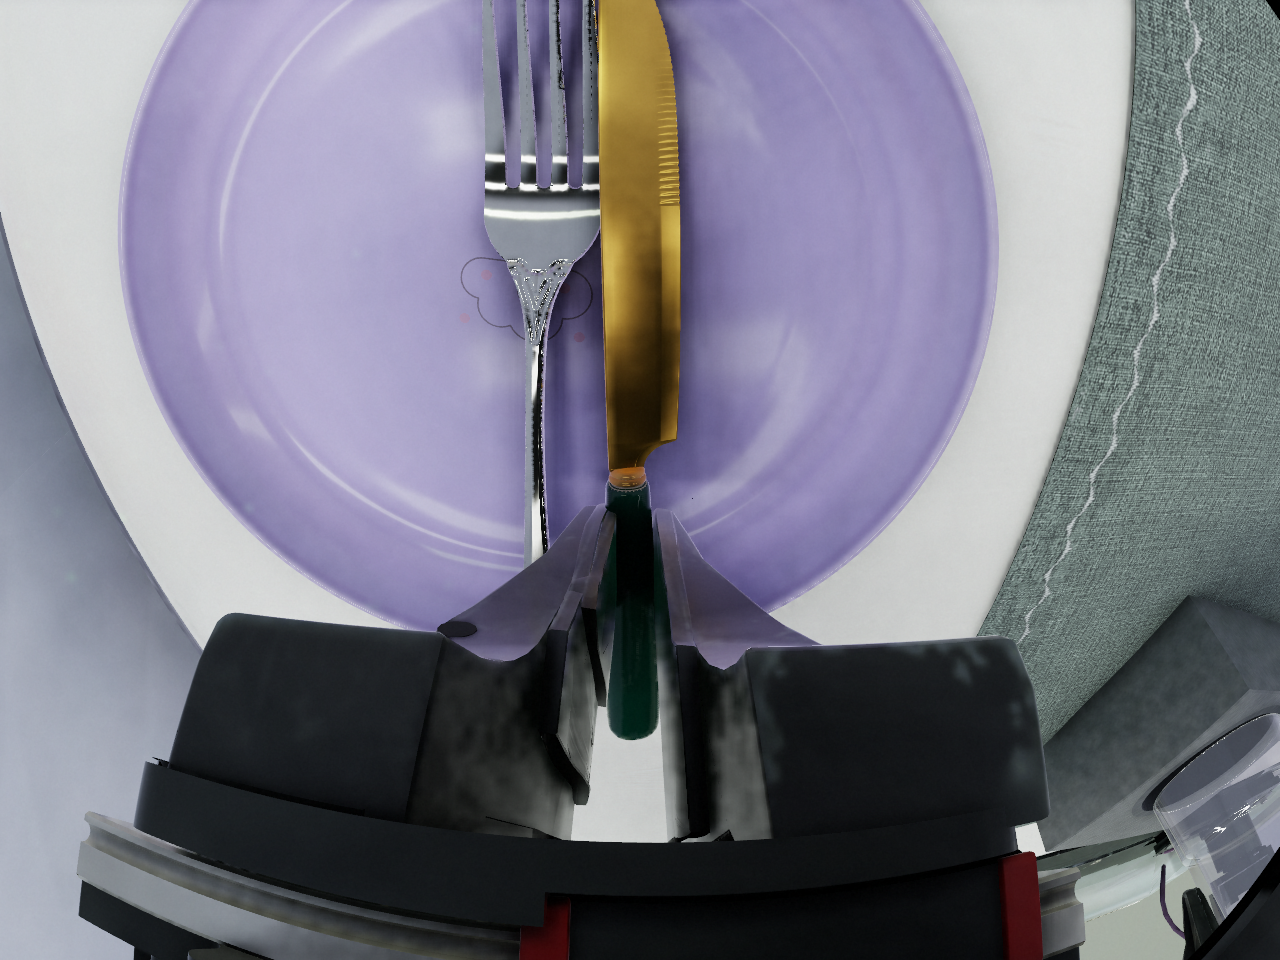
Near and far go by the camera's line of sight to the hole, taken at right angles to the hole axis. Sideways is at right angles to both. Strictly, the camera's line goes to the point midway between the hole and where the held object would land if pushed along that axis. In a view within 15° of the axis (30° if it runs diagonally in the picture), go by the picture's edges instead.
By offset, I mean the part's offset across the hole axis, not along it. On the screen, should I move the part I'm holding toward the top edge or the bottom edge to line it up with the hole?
bottom

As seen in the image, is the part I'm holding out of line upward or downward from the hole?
upward

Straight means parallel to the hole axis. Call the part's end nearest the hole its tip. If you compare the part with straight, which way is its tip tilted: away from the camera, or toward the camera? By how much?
Away from the camera, 3.9 degrees

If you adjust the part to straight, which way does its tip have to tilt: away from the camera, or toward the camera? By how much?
Toward the camera, 3.9 degrees
